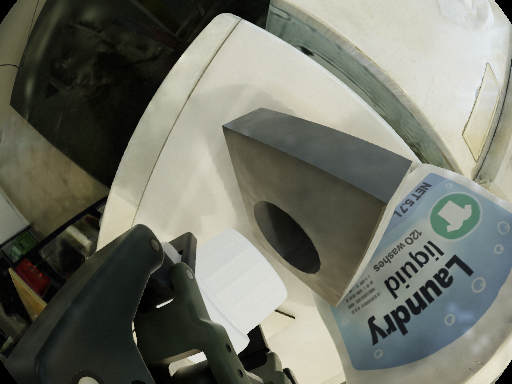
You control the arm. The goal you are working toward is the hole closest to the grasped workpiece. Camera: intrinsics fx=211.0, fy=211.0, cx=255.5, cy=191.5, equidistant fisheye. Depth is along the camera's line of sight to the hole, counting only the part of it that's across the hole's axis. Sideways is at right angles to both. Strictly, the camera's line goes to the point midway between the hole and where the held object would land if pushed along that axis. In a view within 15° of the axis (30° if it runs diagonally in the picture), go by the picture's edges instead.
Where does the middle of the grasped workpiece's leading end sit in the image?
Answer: (256, 263)
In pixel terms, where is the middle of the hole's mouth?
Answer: (284, 239)
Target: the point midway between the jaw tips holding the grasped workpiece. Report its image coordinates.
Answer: (213, 278)
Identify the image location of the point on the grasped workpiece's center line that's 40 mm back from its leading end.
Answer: (206, 302)
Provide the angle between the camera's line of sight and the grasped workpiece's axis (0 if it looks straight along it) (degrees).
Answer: 79 degrees
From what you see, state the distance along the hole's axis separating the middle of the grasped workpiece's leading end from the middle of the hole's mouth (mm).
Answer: 22.6 mm
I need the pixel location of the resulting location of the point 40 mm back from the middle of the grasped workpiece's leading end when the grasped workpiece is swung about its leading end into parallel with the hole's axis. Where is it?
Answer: (206, 302)
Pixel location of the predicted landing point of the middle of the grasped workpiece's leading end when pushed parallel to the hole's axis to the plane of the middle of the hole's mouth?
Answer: (282, 241)
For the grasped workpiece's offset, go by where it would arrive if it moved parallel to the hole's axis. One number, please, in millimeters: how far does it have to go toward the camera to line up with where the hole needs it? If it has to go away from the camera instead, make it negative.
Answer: +4.8 mm
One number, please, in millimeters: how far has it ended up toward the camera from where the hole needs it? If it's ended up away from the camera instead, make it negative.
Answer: -4.8 mm
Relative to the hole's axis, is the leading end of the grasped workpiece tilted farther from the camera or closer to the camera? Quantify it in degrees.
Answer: closer, 1 degree
